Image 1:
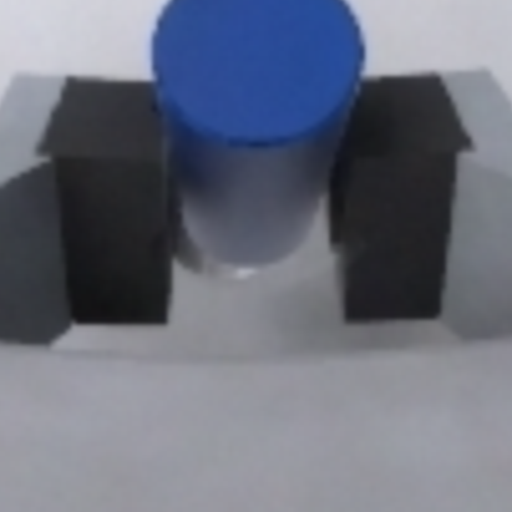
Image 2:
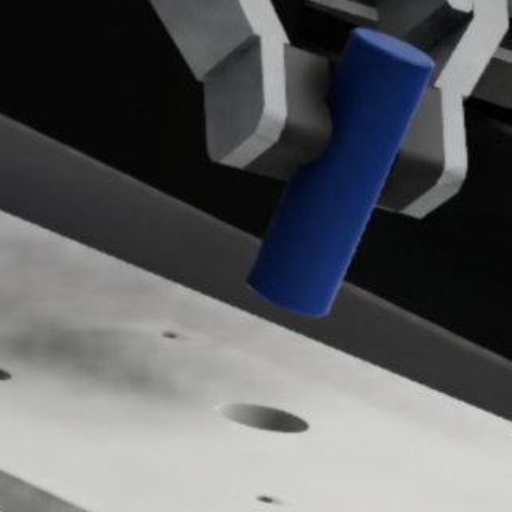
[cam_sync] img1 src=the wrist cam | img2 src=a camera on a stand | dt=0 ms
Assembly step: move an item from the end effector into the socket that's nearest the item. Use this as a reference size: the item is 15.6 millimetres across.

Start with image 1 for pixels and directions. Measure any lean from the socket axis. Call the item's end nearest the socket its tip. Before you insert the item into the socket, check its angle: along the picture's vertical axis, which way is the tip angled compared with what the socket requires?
Down
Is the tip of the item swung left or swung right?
It's swung right.
